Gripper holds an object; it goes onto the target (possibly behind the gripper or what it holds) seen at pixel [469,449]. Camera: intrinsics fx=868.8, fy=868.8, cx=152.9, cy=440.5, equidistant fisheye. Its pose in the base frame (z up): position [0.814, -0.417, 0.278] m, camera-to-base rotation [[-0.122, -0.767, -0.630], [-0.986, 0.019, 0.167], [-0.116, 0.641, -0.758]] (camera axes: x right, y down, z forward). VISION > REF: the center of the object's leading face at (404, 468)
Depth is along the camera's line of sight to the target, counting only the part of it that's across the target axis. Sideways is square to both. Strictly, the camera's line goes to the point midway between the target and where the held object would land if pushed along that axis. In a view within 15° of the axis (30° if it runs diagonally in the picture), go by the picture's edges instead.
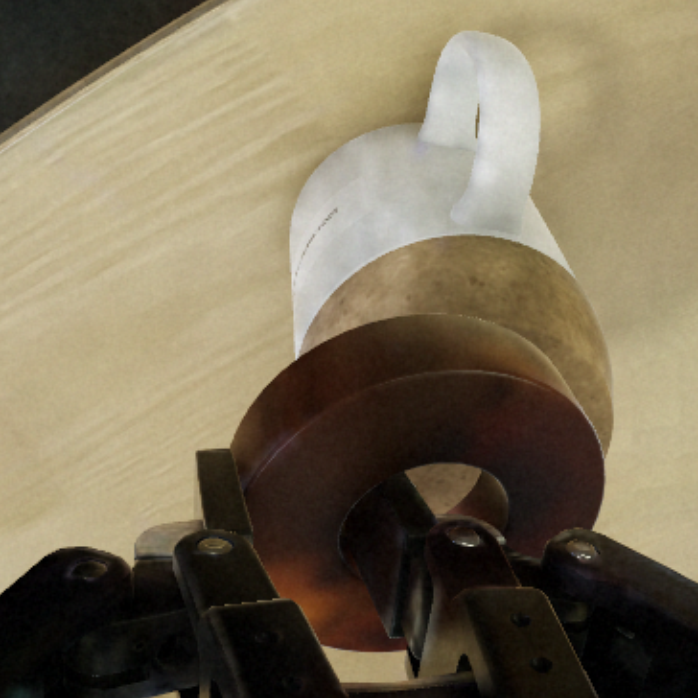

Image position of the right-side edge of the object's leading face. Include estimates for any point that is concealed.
(572, 416)
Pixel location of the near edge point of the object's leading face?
(367, 320)
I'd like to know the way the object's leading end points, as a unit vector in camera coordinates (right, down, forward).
[-0.01, -0.63, 0.78]
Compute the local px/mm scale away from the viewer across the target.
3.0
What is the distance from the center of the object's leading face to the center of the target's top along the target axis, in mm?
28.1 mm
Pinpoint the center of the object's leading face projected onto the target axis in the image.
(488, 531)
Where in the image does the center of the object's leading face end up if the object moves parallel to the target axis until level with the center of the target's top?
(391, 387)
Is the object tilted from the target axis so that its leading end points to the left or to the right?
Left
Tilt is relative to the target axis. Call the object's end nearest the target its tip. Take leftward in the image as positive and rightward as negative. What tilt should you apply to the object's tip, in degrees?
-8°
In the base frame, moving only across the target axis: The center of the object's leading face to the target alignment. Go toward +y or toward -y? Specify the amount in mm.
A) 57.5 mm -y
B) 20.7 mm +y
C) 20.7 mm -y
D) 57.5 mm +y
C
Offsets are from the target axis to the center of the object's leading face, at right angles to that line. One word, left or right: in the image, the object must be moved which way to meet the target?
right
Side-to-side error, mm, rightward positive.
-15.4 mm
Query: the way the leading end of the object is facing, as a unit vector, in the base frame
[-0.01, 0.13, -0.99]
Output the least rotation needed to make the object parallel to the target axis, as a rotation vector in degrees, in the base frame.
[-8, -1, 0]
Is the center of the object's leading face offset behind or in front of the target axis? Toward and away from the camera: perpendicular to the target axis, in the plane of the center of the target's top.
In front
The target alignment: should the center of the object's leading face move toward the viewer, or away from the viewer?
Away
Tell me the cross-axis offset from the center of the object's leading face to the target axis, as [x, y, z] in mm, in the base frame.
[-19.3, -20.7, 0.0]
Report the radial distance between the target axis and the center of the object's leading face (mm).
28.3 mm
